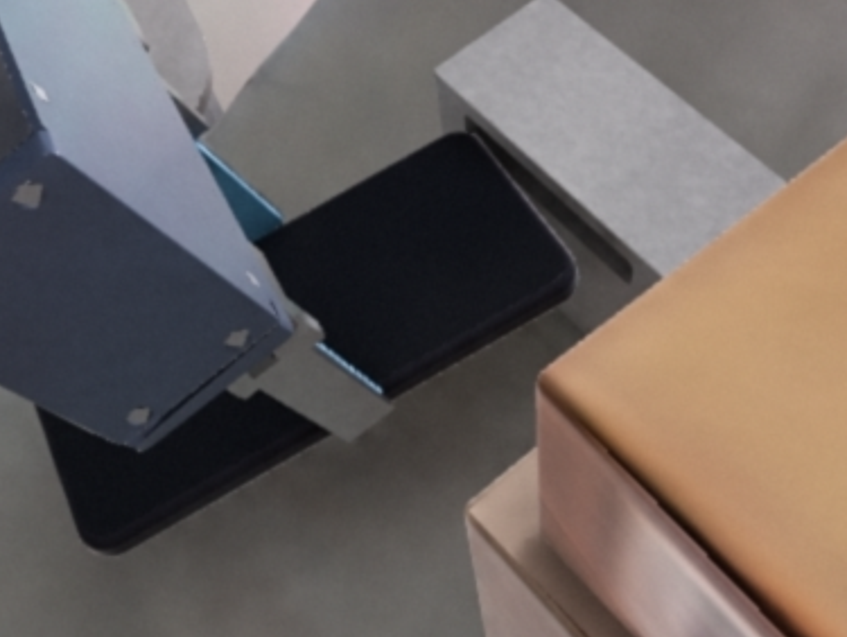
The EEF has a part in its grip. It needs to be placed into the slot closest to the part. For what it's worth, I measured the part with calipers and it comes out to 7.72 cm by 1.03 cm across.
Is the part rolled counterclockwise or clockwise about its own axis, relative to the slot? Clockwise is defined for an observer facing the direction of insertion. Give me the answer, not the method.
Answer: Counterclockwise
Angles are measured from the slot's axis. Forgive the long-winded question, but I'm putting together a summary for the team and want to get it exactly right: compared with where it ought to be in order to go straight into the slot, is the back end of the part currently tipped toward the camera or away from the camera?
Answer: Away
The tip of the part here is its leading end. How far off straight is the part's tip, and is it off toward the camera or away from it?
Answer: 9°, toward the camera
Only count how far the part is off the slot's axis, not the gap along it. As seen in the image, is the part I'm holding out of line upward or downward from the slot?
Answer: upward
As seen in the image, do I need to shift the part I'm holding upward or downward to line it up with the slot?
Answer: downward
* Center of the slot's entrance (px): (544, 196)
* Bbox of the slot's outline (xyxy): [463, 111, 633, 287]
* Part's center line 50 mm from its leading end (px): (388, 277)
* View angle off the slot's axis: 68°
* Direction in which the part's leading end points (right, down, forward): [0.87, -0.49, 0.06]
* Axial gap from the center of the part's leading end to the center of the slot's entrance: 7.4 mm
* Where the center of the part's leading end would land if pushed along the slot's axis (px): (543, 187)
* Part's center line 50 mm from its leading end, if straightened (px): (402, 291)
